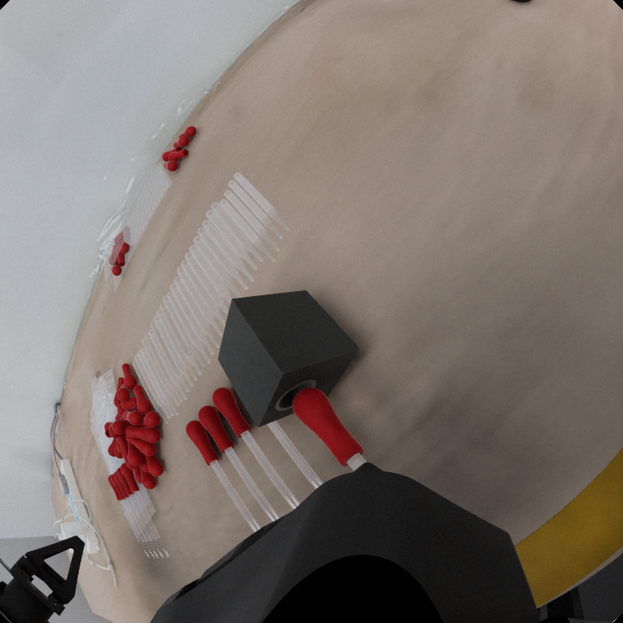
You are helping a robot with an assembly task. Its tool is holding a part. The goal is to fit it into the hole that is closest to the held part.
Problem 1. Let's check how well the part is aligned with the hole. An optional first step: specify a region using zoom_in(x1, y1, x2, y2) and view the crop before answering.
zoom_in(250, 340, 400, 490)
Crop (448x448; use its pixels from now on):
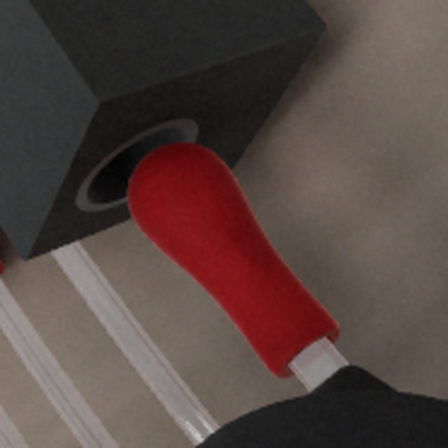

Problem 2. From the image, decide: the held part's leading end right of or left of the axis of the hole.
Right

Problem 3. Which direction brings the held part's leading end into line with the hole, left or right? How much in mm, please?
2 mm left

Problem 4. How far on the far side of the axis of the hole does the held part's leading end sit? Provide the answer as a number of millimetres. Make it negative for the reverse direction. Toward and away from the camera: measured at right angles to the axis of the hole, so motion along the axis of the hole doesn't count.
-3

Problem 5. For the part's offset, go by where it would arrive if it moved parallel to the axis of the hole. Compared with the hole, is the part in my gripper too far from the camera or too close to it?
It's too close to the camera.

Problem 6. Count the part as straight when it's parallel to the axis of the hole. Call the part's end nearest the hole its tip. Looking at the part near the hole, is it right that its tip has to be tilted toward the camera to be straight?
Yes

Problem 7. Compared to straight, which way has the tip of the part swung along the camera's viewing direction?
Away from the camera

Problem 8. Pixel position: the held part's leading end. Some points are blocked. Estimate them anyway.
(153, 159)

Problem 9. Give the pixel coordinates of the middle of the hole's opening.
(138, 166)

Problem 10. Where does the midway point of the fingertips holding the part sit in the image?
(367, 412)

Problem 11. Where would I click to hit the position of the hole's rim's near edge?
(124, 148)

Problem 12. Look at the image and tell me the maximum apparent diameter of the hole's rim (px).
121

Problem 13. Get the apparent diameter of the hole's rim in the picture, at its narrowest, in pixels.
42

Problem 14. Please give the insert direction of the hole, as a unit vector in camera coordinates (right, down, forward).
[-0.57, -0.64, 0.52]

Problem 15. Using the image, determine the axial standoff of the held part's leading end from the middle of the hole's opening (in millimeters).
1

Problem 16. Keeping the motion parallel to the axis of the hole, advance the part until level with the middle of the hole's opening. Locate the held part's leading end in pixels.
(148, 151)

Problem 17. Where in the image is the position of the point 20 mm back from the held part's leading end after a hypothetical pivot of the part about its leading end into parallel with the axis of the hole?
(233, 265)

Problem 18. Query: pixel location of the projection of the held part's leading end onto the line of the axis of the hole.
(143, 174)

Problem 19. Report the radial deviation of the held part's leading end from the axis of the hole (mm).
4
